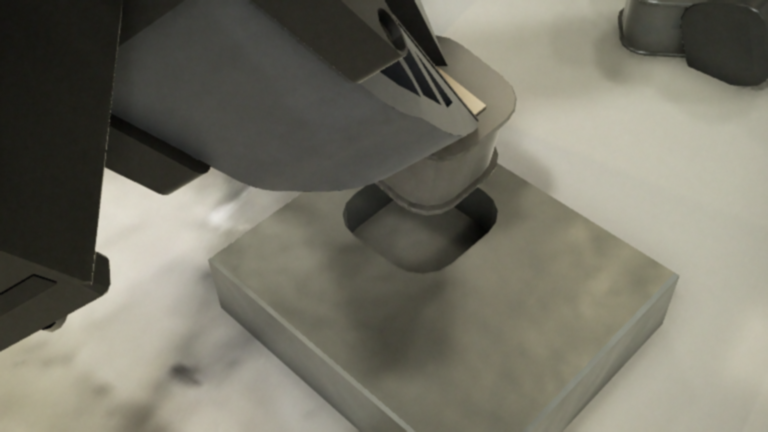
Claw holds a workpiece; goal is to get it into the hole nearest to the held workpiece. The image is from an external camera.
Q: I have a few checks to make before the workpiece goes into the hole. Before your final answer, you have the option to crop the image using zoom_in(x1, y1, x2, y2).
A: zoom_in(250, 30, 590, 370)
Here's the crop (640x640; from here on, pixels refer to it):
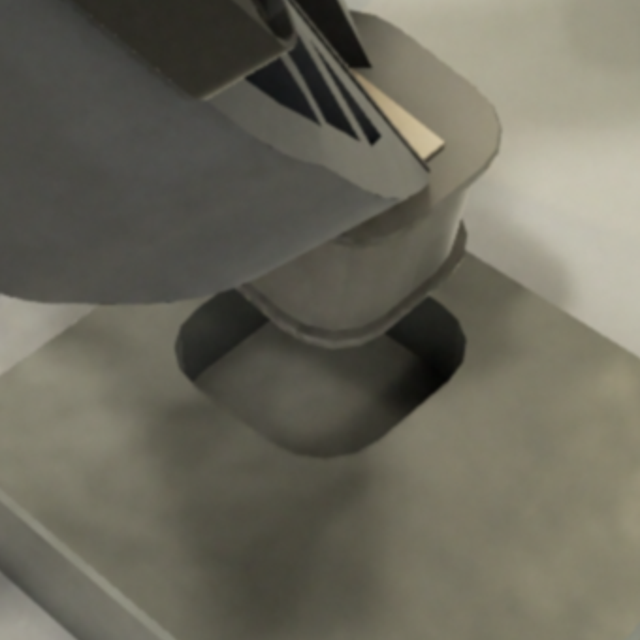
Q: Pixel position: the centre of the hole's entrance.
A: (320, 343)
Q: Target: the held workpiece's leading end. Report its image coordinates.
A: (328, 233)
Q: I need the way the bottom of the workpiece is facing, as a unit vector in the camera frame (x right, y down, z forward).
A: [-0.09, 0.53, 0.84]
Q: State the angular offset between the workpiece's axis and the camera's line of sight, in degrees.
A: 37
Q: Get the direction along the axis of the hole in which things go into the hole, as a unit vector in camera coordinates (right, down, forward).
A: [0.03, 0.67, 0.74]
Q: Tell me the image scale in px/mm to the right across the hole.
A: 7.9
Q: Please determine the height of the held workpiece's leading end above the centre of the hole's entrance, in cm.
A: 2.46
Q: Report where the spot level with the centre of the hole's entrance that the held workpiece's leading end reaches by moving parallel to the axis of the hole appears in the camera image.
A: (327, 375)
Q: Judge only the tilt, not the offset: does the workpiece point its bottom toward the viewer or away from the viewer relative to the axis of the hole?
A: away
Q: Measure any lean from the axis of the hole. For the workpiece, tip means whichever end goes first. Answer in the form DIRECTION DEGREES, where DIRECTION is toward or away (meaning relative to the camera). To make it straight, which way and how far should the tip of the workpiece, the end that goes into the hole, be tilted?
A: toward 9
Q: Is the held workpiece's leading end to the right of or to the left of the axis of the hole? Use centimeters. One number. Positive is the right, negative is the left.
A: +0.09
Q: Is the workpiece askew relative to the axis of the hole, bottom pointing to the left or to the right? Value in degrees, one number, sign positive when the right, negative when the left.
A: -7
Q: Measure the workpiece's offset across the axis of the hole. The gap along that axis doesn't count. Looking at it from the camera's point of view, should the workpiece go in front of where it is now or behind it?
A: behind
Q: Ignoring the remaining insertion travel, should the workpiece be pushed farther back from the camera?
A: Yes.
